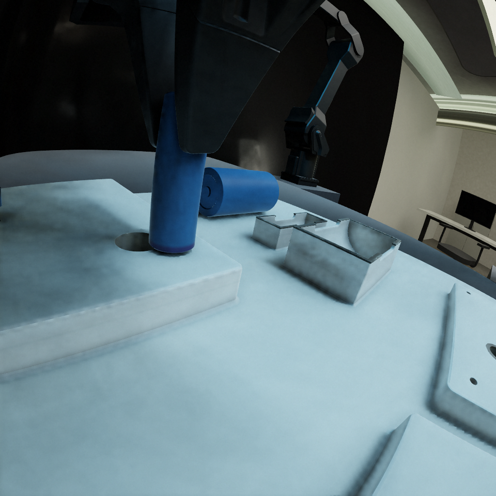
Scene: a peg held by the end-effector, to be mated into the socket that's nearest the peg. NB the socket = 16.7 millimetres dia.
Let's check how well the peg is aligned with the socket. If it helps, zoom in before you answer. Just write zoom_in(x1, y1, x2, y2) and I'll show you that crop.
zoom_in(60, 100, 270, 310)
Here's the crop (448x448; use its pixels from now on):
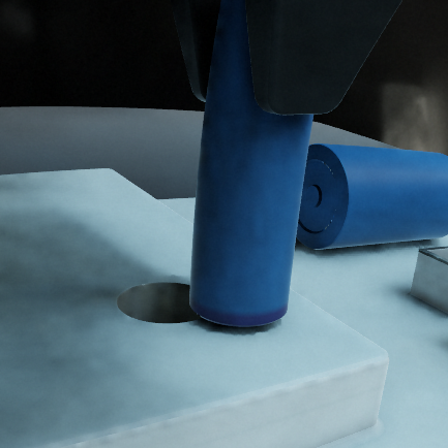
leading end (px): [238, 306]
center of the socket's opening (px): [166, 300]
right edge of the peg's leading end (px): [286, 308]
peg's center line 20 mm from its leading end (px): [249, 184]
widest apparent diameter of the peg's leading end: 98 px
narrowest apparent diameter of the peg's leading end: 39 px
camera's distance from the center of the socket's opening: 9.4 cm
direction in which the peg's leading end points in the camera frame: [-0.18, 0.91, 0.37]
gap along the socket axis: 1.2 mm
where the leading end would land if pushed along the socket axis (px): [237, 313]
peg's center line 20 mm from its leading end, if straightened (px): [250, 185]
